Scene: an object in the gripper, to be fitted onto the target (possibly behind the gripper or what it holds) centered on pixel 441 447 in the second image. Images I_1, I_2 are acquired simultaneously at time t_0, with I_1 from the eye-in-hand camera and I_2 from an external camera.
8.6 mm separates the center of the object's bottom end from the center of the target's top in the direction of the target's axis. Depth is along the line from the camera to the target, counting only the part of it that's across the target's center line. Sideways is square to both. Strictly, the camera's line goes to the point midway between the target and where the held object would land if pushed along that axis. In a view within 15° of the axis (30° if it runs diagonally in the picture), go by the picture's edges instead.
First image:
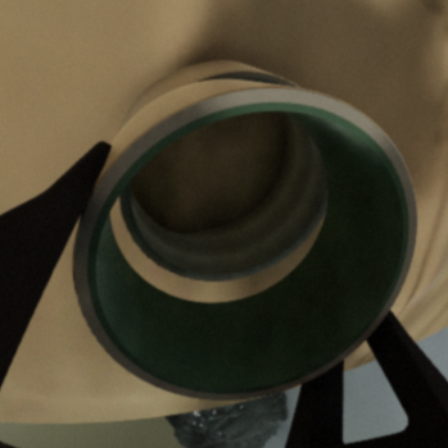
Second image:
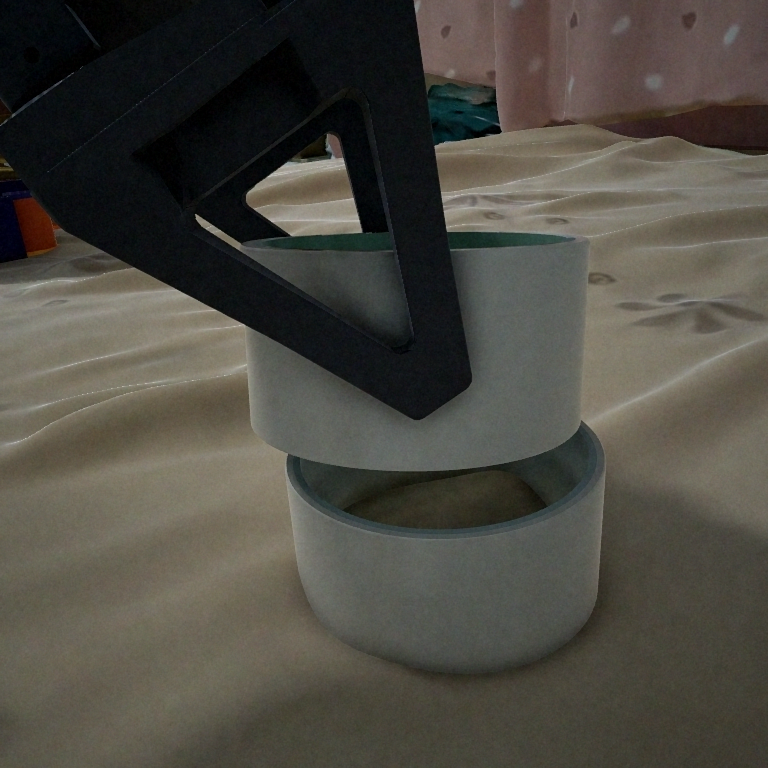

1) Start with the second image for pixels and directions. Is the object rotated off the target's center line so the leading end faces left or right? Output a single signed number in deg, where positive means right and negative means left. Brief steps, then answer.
Leading end at [414, 412]
10 mm back along its center line: [413, 377]
If it were straight, that would be at [412, 378]
The difference has a component of 1.4 px right
At about 3.77 px/mm, that's 1.4 / 3.77 = 0.4 mm
Its back end leans asin(0.4 / 10) = 2° that way, so its leading end points left
Answer: -2
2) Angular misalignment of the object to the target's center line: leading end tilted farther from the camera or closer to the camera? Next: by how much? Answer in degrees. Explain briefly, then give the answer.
If it were straight, the object would be seen about 65° from end-on
It's seen about 73° from end-on
Its back end leans 73 - 65 = 8° farther from the camera, so its leading end points closer to the camera
Answer: closer, 8 deg
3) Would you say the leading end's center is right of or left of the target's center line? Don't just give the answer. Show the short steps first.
Leading end at [414, 412], target at [441, 447]
Gap along the axis ≈ 8.6 mm
Pushed straight on, it lands at [415, 441]
Its miss has a component of 26.1 px left
Scale that way ≈ 3.69 px/mm
Offset = 26.1 / 3.69 = 7.1 mm
Answer: left
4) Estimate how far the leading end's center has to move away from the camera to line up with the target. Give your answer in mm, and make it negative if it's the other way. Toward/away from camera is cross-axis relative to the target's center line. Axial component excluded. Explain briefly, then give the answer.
The second image: leading end at [414, 412], target at [441, 447]
The first image: leading end at [224, 208], target at [238, 188]
Let g be the gap along the axis, d the offset away from the second image's camera, and s the offset to the right in the second image
s ≈ -7.1 mm
In the second image it looks 9.4 mm out along the axis: 0.88 g + 0.47 d + 0.01 s = 9.4
In the first image it looks 2.6 mm out along the axis: 0.52 g - 0.83 d - 0.2 s = 2.6
Solving: g = 8.6 mm, d = 4.0 mm
Answer: -4.0
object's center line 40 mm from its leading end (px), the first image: [258, 263]
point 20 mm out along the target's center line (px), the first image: [258, 213]
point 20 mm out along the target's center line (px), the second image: [439, 378]
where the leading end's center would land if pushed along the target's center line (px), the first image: [217, 197]
